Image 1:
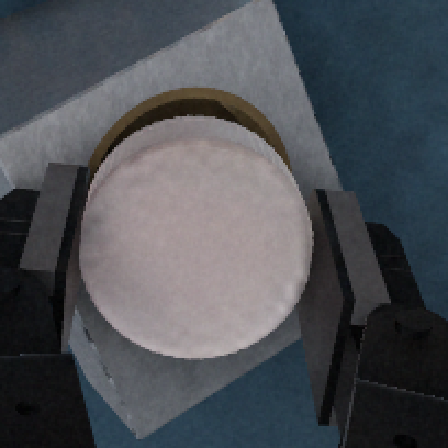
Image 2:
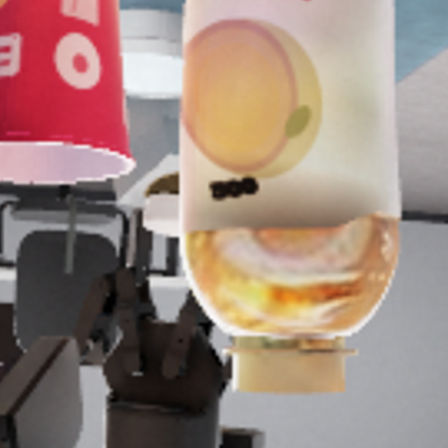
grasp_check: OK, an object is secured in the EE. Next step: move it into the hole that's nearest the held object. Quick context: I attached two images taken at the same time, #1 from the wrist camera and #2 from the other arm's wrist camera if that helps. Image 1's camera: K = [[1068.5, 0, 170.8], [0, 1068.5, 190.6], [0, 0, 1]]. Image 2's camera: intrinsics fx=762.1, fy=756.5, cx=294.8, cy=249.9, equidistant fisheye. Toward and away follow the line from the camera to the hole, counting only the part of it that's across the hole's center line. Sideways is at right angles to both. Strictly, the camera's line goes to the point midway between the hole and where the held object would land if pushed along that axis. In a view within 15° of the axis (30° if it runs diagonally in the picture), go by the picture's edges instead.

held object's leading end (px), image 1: (193, 221)
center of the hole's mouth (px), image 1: (189, 204)
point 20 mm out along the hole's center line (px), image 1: (237, 231)
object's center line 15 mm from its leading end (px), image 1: (195, 249)
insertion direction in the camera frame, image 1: [-0.39, -0.22, 0.89]
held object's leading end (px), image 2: (175, 203)
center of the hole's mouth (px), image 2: (177, 189)
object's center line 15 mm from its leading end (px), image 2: (172, 225)
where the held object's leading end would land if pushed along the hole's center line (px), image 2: (173, 192)
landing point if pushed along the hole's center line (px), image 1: (172, 209)
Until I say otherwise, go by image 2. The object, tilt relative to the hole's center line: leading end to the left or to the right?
right
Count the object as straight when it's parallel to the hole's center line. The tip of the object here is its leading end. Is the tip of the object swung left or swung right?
It's swung right.
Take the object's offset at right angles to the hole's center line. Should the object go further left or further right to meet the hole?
right
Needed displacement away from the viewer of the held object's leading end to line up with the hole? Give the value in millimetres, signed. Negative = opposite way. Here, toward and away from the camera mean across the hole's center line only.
-1.9
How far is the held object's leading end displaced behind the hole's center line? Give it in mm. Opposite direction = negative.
1.9
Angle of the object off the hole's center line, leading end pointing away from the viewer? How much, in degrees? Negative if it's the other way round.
-11
